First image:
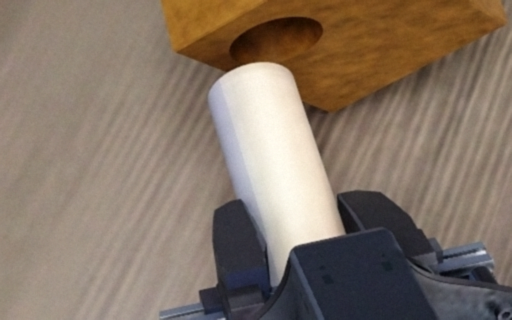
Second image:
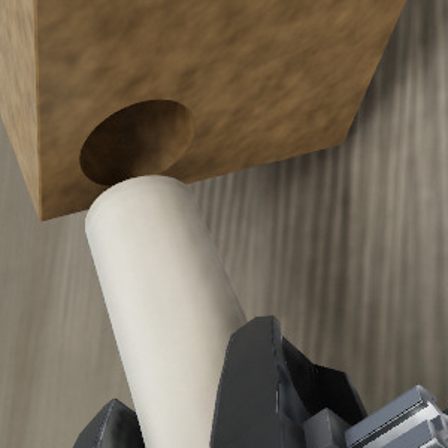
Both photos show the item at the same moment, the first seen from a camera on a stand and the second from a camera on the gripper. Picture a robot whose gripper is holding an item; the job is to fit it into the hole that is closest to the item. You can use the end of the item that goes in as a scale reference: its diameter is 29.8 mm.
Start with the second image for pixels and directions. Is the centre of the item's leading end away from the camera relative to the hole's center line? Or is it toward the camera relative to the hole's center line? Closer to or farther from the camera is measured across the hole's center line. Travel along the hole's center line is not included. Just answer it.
Away
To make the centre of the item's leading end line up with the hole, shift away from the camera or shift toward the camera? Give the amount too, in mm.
Toward, 10.2 mm
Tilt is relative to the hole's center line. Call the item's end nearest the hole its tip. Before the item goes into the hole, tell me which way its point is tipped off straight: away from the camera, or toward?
Away
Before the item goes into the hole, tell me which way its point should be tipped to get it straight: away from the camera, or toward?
Toward
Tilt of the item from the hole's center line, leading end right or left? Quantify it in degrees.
Right, 4 degrees
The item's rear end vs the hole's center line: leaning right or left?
Left
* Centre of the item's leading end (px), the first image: (250, 88)
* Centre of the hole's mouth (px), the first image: (276, 41)
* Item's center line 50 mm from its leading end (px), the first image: (289, 215)
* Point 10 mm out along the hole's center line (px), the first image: (283, 68)
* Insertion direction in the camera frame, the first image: [-0.23, -0.90, 0.37]
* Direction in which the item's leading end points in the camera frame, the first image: [-0.25, -0.82, 0.52]
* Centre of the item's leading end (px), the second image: (140, 214)
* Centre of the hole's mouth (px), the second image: (138, 145)
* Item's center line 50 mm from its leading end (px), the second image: (198, 383)
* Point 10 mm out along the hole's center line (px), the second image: (153, 173)
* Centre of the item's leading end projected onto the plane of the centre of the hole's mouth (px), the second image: (123, 177)
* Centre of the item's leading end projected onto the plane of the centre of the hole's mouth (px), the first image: (241, 54)
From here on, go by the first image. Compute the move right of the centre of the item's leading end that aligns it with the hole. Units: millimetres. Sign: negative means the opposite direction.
12.3
